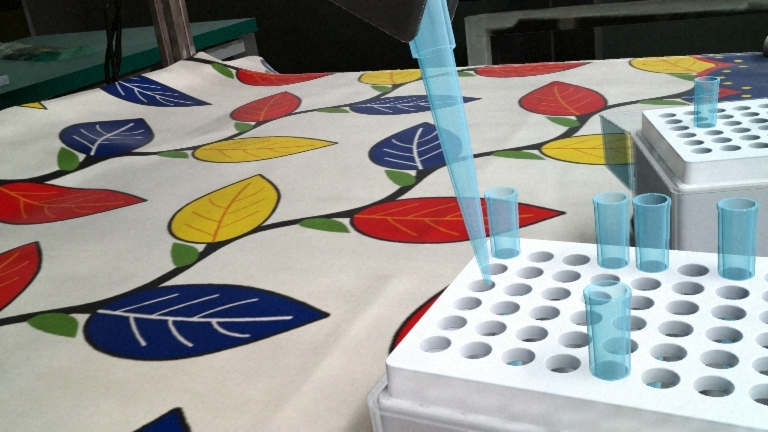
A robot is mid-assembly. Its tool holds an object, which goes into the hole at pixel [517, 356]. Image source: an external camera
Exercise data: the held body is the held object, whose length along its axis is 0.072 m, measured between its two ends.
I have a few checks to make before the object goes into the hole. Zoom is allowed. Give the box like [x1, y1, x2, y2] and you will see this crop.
[340, 140, 630, 430]
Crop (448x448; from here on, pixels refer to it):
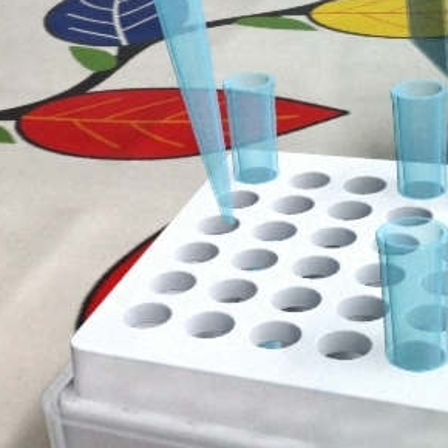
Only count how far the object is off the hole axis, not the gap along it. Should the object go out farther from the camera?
Yes
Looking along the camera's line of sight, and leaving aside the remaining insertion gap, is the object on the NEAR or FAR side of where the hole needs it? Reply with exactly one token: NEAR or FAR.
NEAR
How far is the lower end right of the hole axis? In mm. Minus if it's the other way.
-5.2
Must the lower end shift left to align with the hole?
No
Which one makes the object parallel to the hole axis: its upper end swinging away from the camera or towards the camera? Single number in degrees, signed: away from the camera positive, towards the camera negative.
0
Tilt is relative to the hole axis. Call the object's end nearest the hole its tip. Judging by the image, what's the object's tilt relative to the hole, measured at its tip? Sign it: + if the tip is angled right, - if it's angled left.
7°
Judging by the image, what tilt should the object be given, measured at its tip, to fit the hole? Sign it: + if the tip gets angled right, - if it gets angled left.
-7°
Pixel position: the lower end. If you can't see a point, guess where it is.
(229, 222)
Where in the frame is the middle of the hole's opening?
(274, 333)
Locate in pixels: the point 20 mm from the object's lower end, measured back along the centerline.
(199, 93)
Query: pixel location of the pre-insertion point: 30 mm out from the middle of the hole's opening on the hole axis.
(260, 149)
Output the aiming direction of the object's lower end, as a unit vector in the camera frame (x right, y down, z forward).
[0.25, 0.91, 0.34]
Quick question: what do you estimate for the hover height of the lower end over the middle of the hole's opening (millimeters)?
20.3
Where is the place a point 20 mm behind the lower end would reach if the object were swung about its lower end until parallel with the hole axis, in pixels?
(218, 90)
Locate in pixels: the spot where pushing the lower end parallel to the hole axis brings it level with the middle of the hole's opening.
(239, 344)
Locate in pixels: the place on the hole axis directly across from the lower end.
(265, 211)
